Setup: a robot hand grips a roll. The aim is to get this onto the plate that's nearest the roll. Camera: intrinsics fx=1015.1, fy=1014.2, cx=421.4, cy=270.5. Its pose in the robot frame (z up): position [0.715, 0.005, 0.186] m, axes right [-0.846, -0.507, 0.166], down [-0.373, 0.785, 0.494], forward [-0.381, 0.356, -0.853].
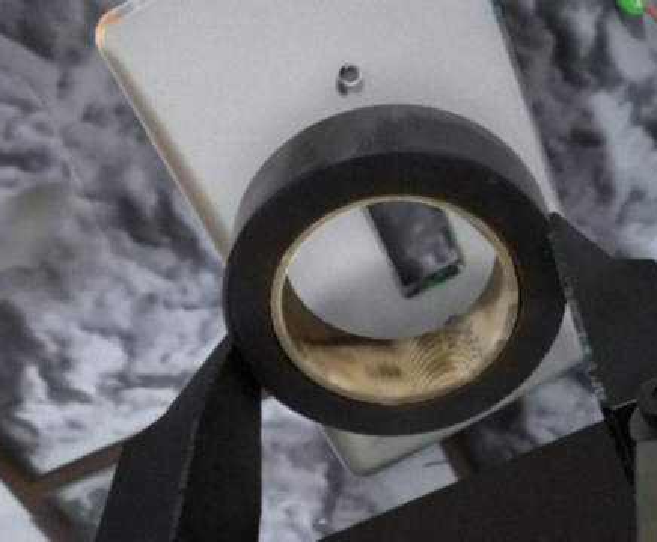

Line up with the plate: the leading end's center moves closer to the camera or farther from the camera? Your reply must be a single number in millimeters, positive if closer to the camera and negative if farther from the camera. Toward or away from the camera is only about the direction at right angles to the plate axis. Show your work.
Leading end at (392, 251), plate at (392, 218)
Gap along the axis ≈ 20.8 mm
Pushed straight on, it lands at (377, 201)
Its miss has a component of 20.7 px closer to the camera
Scale that way ≈ 4.44 px/mm
Offset = 20.7 / 4.44 = 4.7 mm
Answer: -4.7
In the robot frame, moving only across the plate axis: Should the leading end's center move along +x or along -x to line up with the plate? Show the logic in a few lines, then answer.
Move right ≈ 1.9 mm, along [-0.71, -0.71, 0.00]
Move farther from the camera ≈ 4.7 mm, along [-0.71, 0.71, 0.00]
x: 1.9 × -0.71 + 4.7 × -0.71 = -4.7 mm
Answer: -x
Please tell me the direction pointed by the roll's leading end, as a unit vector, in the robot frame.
[-0.08, -0.09, -0.99]
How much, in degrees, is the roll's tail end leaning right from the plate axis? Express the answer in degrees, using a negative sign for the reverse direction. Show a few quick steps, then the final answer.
Leading end at (392, 251)
10 mm back along its center line: (393, 281)
If it were straight, that would be at (400, 278)
The difference has a component of 6.9 px left
At about 5.79 px/mm, that's 6.9 / 5.79 = 1.2 mm
Its tail end leans asin(1.2 / 10) = 7° that way, so its leading end points right
Answer: -7
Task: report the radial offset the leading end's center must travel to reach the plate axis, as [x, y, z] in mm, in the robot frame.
[-4.6, 1.9, 0.0]
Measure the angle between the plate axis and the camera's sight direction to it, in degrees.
28°
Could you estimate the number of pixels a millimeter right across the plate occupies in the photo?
5.0
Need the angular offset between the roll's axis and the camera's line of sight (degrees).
31°
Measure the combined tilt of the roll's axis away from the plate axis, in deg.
7°
